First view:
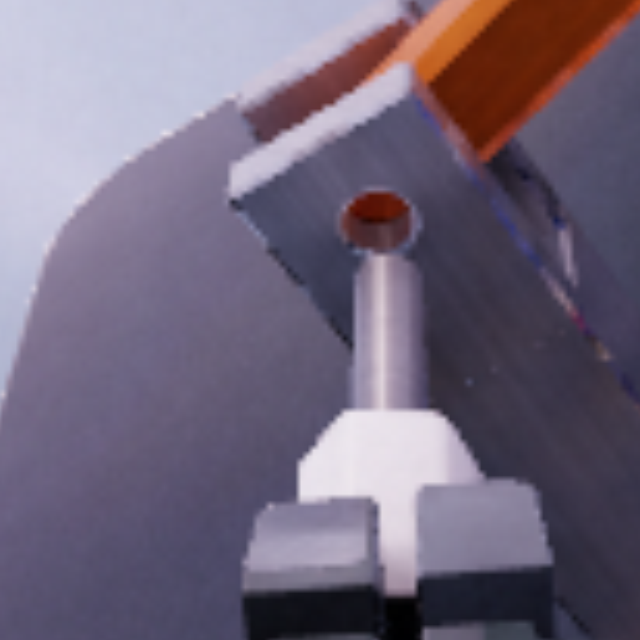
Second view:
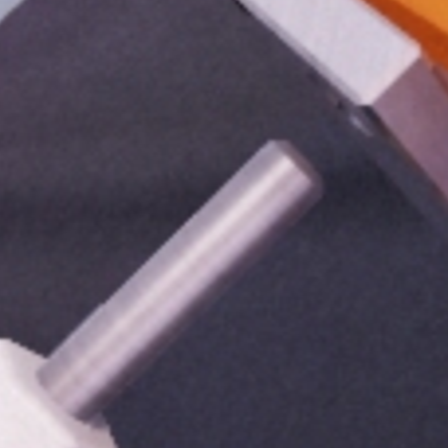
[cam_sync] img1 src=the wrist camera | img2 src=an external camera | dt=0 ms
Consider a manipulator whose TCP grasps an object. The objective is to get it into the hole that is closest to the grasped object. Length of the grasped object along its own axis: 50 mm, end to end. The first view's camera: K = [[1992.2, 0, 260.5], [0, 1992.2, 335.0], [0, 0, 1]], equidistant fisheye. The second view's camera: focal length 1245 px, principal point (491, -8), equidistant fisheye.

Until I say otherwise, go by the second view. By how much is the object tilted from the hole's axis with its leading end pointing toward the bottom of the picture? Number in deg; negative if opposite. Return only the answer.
0

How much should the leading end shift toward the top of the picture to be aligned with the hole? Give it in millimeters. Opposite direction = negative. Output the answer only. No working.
1

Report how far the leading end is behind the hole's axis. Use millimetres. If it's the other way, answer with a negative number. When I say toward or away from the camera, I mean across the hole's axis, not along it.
2
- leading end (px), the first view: (388, 277)
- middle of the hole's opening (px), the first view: (378, 223)
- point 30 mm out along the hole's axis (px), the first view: (378, 422)
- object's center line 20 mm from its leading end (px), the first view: (389, 410)
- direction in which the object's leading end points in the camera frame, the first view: [0.05, -0.56, 0.83]
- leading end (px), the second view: (305, 159)
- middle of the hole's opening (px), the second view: (341, 103)
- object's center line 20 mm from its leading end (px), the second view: (130, 331)
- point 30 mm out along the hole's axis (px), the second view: (74, 366)
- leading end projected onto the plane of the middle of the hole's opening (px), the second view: (350, 115)
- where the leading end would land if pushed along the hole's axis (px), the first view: (388, 247)
